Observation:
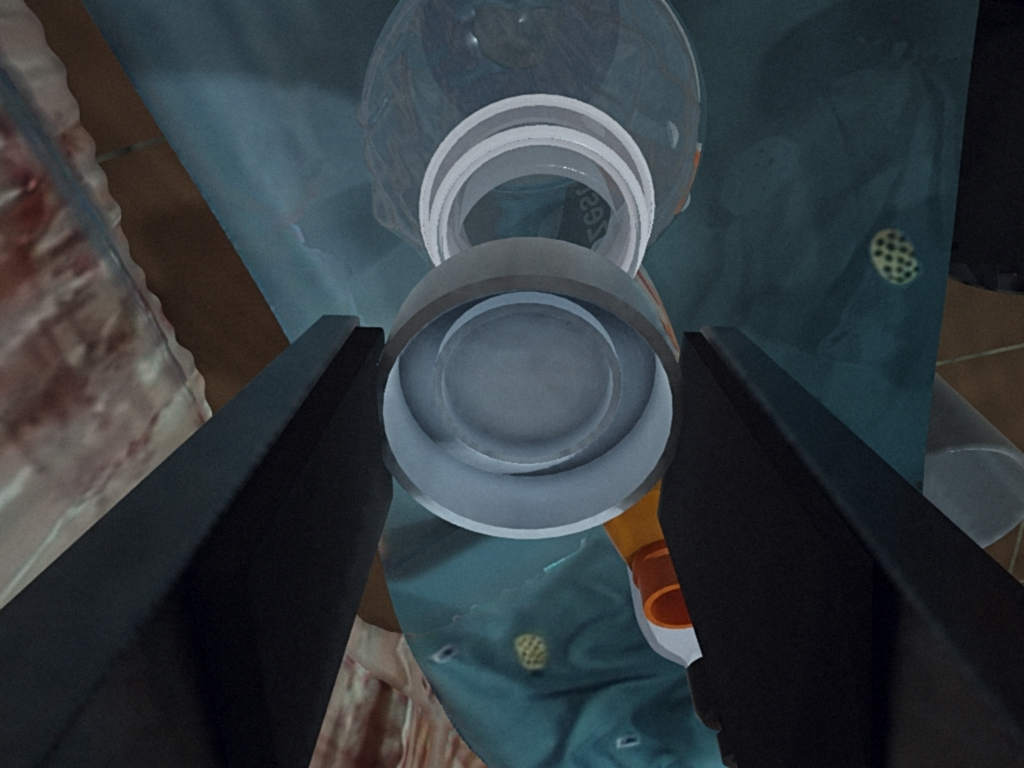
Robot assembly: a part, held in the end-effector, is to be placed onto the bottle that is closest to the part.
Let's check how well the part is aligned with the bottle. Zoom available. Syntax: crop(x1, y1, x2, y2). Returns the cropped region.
crop(290, 0, 810, 520)
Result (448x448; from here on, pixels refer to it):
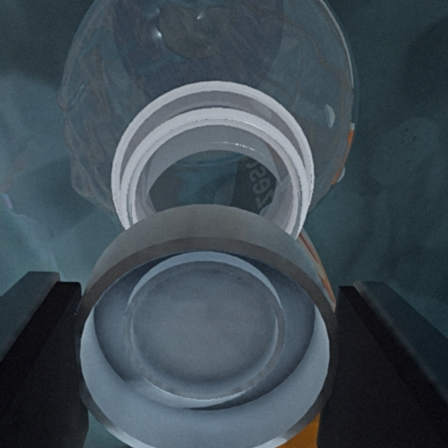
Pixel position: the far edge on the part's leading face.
[210, 409]
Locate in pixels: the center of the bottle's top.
[215, 222]
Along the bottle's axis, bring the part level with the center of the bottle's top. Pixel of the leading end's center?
[200, 235]
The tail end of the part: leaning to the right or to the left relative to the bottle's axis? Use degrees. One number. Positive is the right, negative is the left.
-1
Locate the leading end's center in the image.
[203, 317]
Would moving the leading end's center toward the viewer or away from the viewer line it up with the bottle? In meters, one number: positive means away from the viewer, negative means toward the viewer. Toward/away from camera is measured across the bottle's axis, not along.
-0.003
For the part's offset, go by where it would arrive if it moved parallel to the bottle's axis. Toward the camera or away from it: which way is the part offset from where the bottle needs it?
Away
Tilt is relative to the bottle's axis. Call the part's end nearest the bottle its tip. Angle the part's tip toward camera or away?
toward
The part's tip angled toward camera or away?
away
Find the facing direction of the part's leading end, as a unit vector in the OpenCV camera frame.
[0.01, -0.51, 0.86]
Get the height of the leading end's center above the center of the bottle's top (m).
0.025
